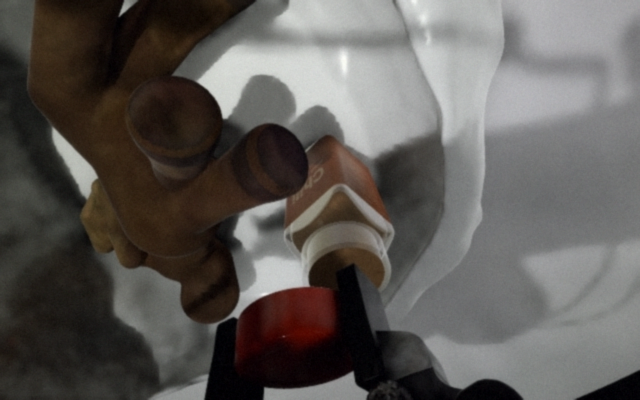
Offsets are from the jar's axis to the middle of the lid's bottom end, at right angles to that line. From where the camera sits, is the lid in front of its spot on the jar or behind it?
in front
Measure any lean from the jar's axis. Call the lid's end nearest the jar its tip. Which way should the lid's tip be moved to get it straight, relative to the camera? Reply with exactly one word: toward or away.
away
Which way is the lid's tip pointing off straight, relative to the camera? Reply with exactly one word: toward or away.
toward
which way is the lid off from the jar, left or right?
left
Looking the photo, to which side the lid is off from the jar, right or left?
Left
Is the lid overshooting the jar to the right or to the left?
left
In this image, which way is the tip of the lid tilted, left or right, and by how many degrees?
Left, 3.7 degrees
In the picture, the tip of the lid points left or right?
left
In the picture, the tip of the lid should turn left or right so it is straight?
right
